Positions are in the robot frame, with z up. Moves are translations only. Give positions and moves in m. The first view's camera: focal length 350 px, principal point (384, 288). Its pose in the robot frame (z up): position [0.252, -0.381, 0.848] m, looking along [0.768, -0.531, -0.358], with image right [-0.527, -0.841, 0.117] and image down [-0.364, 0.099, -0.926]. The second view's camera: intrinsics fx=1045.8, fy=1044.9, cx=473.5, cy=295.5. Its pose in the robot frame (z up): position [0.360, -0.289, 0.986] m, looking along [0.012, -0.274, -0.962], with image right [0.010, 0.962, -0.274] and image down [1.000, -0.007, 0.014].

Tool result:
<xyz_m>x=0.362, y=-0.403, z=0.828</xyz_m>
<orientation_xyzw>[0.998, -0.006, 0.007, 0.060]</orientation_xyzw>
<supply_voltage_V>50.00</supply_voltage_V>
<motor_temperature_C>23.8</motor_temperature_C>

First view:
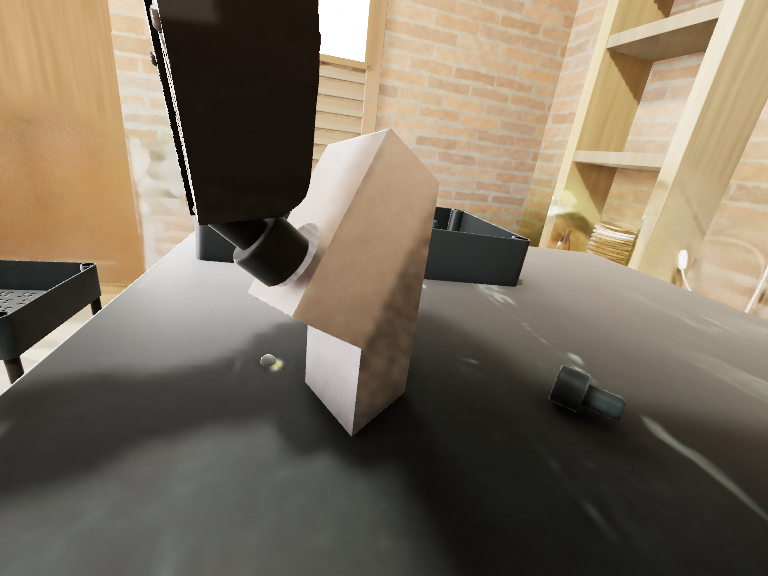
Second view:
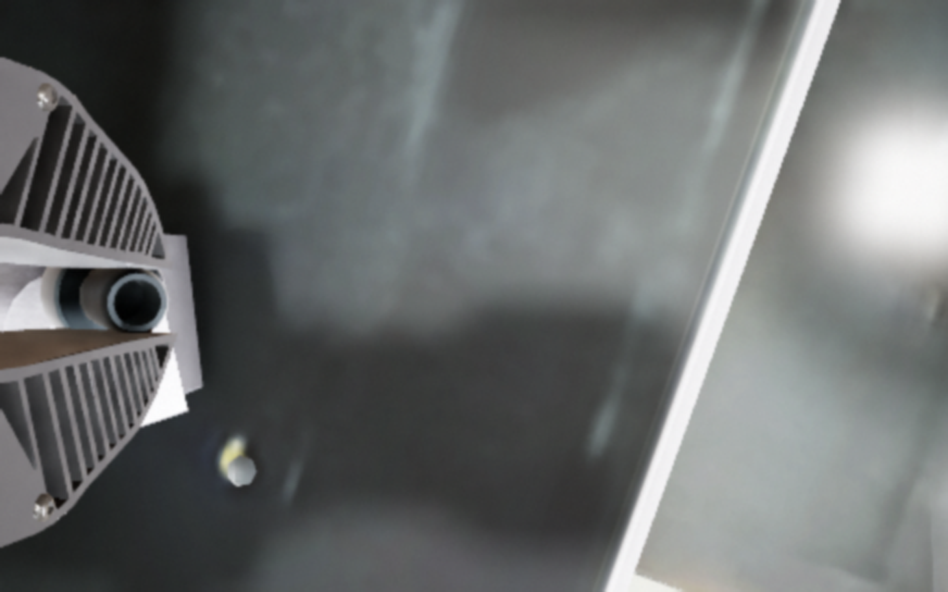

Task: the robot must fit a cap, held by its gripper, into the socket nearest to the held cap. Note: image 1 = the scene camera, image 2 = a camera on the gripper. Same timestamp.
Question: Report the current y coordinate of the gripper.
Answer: -0.403

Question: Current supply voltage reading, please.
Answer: 50.00 V
